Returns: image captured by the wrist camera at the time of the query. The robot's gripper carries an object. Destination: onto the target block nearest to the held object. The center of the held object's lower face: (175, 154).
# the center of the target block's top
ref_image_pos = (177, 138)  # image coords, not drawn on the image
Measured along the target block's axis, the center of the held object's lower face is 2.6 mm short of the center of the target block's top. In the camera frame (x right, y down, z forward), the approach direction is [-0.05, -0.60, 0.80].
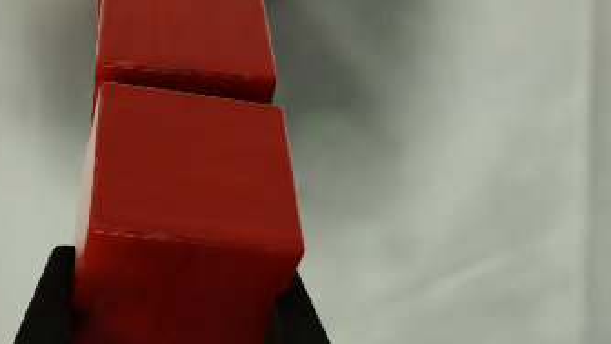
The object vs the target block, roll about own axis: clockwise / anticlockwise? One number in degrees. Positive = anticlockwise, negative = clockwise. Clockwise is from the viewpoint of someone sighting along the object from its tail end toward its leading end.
-4
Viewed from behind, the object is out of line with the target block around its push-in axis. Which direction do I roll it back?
Counterclockwise
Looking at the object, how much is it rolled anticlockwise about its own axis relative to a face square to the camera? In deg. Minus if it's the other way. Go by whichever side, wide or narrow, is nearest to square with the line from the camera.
-12
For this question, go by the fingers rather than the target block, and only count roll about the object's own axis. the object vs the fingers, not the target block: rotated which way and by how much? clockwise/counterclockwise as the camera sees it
clockwise, 10°
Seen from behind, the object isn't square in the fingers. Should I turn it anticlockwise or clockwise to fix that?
anticlockwise
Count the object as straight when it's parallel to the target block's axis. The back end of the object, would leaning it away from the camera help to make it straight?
No
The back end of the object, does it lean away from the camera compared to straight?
Yes
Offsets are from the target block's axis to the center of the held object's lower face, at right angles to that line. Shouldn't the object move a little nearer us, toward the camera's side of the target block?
Yes
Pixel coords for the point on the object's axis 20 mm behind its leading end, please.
(177, 245)
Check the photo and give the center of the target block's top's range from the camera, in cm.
15.4 cm
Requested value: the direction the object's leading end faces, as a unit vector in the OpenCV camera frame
[-0.04, -0.65, 0.76]
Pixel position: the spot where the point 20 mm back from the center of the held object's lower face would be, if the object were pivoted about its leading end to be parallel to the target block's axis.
(178, 240)
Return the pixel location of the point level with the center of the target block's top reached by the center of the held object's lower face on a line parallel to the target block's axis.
(175, 145)
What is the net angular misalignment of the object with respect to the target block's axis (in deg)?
4
